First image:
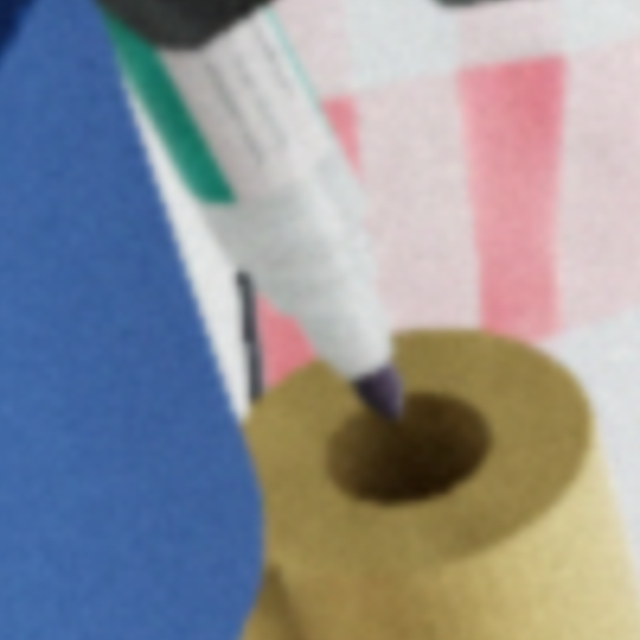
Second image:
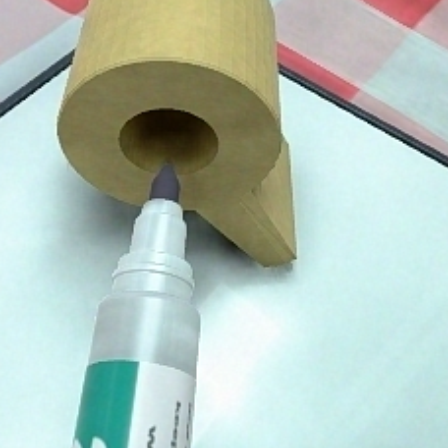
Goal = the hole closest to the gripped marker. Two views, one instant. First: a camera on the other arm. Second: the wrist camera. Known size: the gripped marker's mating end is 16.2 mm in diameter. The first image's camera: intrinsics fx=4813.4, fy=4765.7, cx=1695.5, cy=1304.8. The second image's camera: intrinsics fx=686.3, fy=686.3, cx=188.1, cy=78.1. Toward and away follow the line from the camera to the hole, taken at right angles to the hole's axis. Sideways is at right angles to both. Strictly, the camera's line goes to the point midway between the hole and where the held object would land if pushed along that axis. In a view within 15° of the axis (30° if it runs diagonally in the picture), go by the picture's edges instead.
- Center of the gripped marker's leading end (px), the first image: (395, 417)
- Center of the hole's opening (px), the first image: (407, 448)
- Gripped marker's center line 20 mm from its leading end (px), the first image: (320, 275)
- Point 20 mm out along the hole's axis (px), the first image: (362, 308)
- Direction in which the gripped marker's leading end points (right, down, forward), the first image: [0.20, 0.62, 0.76]
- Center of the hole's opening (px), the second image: (168, 143)
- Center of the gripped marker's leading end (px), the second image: (168, 164)
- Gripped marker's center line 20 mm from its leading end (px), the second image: (154, 271)
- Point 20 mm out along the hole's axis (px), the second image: (159, 235)
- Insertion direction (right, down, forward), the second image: [0.05, -0.68, 0.73]
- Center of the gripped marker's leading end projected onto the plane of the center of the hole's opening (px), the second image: (170, 144)
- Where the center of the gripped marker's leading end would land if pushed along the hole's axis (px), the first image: (406, 450)

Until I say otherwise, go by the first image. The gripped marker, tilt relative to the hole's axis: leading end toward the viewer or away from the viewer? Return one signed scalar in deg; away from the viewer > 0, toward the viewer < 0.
-4.6

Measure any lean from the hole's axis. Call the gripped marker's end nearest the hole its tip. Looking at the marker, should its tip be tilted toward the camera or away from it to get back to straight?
away

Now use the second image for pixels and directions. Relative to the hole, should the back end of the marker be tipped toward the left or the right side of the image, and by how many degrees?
Toward the right side, 1.5 degrees

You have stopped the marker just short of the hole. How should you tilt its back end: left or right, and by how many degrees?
Right, 1.5°

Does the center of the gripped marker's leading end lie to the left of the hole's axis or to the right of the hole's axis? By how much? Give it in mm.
0 mm
